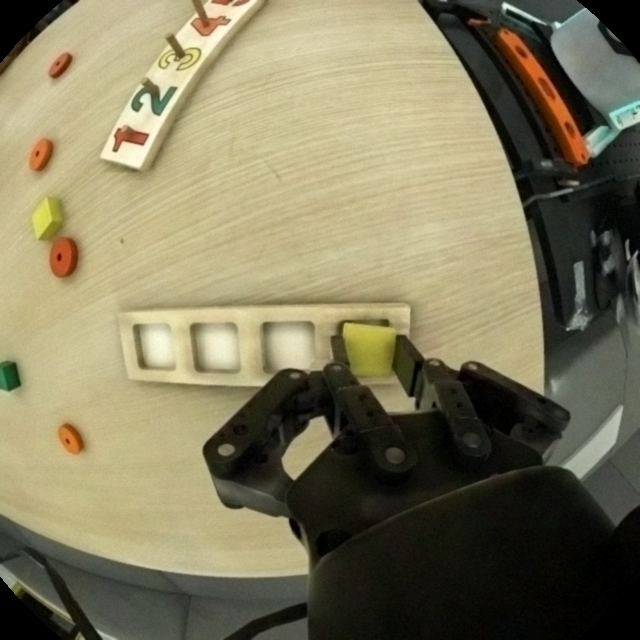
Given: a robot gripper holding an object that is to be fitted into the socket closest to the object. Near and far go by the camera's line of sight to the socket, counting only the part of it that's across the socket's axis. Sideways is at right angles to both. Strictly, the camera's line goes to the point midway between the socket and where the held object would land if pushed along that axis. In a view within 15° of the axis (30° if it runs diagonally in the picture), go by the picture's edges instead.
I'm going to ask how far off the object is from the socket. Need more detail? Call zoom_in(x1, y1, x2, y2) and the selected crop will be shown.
zoom_in(300, 270, 420, 390)
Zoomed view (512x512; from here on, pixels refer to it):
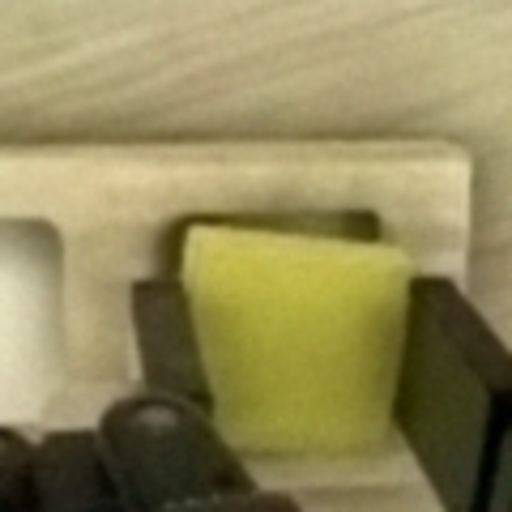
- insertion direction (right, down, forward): [0.00, -0.17, 0.98]

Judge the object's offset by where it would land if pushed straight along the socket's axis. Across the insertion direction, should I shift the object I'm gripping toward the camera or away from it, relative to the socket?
I should shift it away from the camera.
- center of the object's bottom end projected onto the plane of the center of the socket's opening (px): [270, 316]
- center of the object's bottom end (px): [279, 331]

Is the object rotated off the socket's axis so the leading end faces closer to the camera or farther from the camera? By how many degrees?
closer, 4 degrees

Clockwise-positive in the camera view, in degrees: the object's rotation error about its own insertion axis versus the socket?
8°

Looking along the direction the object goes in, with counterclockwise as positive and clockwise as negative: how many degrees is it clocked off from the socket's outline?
-8°

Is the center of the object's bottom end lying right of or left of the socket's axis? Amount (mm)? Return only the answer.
0 mm
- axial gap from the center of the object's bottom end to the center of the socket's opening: 9 mm

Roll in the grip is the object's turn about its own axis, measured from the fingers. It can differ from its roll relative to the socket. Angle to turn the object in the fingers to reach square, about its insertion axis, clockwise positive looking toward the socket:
-7°

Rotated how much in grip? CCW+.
-7°
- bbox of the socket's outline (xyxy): [164, 209, 396, 441]
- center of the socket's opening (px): [280, 327]
